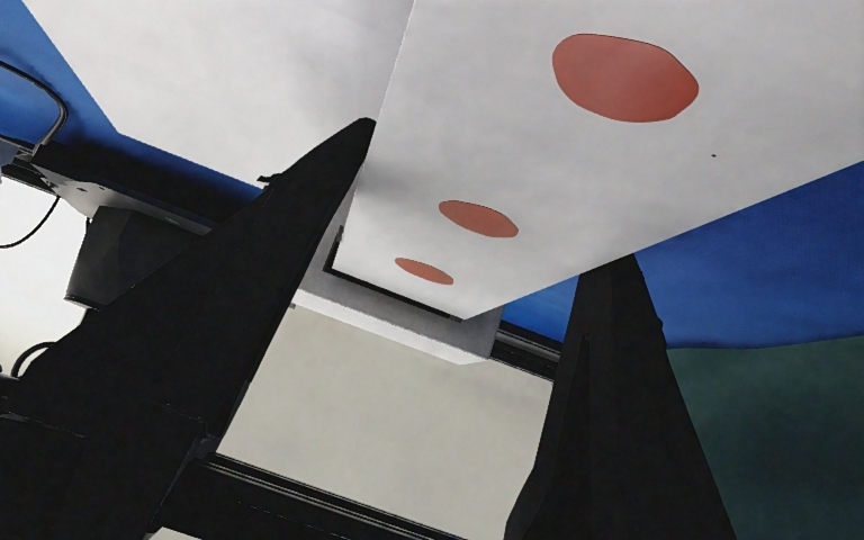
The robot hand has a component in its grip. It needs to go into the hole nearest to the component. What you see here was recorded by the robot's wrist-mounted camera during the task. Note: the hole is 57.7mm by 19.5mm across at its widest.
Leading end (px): (406,275)
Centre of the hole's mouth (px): (400,274)
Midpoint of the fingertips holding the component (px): (498,169)
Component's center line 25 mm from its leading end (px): (418,262)
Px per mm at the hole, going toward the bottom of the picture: 2.5
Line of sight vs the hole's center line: 14°
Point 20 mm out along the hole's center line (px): (409,264)
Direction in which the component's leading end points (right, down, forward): [-0.21, 0.18, 0.96]

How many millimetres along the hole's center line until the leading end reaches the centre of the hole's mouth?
Can't tell exactly from nearly end-on: roughly 1 to 26 mm. A side view would help.
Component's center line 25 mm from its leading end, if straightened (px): (418,262)

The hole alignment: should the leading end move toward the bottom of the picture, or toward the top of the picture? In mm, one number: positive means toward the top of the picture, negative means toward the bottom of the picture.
1.1

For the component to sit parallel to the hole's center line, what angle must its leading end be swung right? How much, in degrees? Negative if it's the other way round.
0
